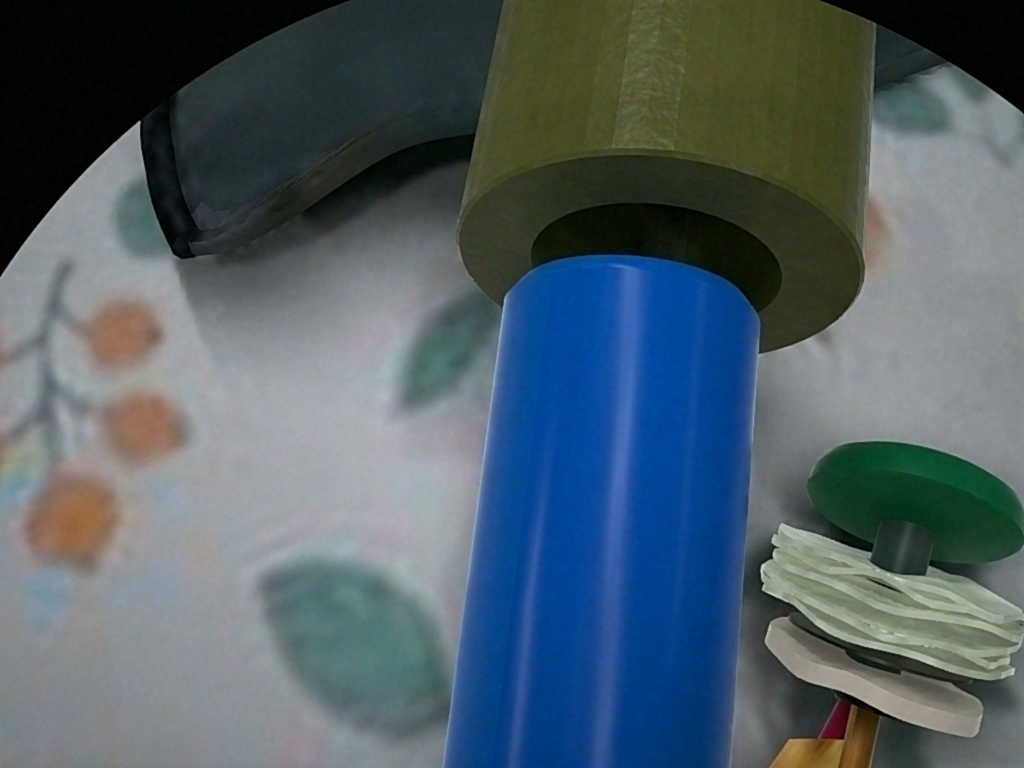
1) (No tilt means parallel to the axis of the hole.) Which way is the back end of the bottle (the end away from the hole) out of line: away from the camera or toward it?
Away from the camera
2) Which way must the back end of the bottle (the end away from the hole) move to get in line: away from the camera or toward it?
Toward it
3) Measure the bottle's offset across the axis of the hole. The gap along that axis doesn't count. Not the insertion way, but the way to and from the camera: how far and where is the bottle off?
4 mm too close to the camera
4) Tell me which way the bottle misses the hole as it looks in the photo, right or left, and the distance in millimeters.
Left, 3 millimeters
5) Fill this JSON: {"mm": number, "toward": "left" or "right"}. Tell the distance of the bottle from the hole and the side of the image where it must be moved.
{"mm": 3, "toward": "right"}
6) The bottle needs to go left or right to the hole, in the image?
Right
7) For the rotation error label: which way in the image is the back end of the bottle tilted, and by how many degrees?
Right, 2°
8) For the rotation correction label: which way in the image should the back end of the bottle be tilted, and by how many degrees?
Left, 2°
